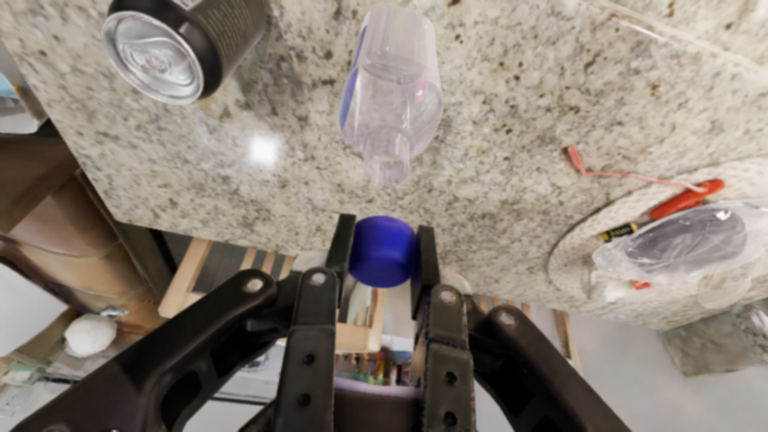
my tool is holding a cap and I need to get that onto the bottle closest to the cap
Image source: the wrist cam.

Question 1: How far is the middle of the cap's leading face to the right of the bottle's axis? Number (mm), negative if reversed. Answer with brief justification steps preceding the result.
Leading end at (383, 236), bottle at (385, 170)
Gap along the axis ≈ 43.2 mm
Pushed straight on, it lands at (387, 174)
Its miss has a component of 2.2 px to the right
Scale that way ≈ 1.8 px/mm
Offset = 2.2 / 1.8 = 1.2 mm
Answer: 1.2

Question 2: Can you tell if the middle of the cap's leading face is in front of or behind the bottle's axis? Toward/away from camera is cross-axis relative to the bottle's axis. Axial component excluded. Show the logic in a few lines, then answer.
Leading end at (383, 236), bottle at (385, 170)
Gap along the axis ≈ 43.2 mm
Pushed straight on, it lands at (387, 174)
Its miss has a component of 4.1 px away from the viewer
Scale that way ≈ 1.36 px/mm
Offset = 4.1 / 1.36 = 3.0 mm
Answer: Behind

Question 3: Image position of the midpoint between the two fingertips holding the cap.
(383, 235)

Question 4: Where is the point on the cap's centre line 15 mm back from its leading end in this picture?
(380, 264)

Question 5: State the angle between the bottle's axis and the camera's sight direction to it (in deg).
41

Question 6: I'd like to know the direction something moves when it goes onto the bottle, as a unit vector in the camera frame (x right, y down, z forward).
[0.06, -0.76, 0.65]
